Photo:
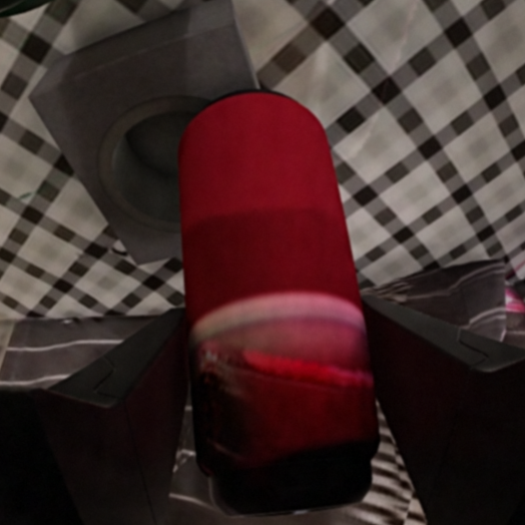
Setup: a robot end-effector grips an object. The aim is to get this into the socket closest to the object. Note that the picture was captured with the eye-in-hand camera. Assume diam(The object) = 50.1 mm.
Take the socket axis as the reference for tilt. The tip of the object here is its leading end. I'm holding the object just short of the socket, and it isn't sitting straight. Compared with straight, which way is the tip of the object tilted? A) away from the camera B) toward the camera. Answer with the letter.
B
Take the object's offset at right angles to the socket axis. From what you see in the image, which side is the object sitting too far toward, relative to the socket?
The right
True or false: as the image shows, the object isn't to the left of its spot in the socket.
True
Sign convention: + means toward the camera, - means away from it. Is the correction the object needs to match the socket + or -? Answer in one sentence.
The correction is -.
